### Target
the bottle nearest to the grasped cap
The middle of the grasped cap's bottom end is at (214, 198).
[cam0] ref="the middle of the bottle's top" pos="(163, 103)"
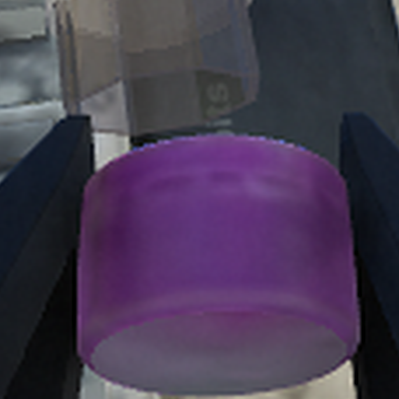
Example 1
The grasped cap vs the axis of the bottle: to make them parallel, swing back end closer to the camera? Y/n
No
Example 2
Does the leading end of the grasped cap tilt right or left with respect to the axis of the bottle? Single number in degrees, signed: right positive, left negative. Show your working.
Leading end at (214, 198)
10 mm back along its center line: (217, 288)
If it were straight, that would be at (229, 292)
The difference has a component of 11.6 px left
At about 9.28 px/mm, that's 11.6 / 9.28 = 1.2 mm
Its back end leans asin(1.2 / 10) = 7° that way, so its leading end points right
Answer: 7
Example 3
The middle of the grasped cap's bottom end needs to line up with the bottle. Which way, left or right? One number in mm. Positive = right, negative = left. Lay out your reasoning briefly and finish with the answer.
Leading end at (214, 198), bottle at (163, 103)
Gap along the axis ≈ 11.9 mm
Pushed straight on, it lands at (199, 98)
Its miss has a component of 35.8 px right
Scale that way ≈ 8.35 px/mm
Offset = 35.8 / 8.35 = 4.3 mm
Answer: -4.3
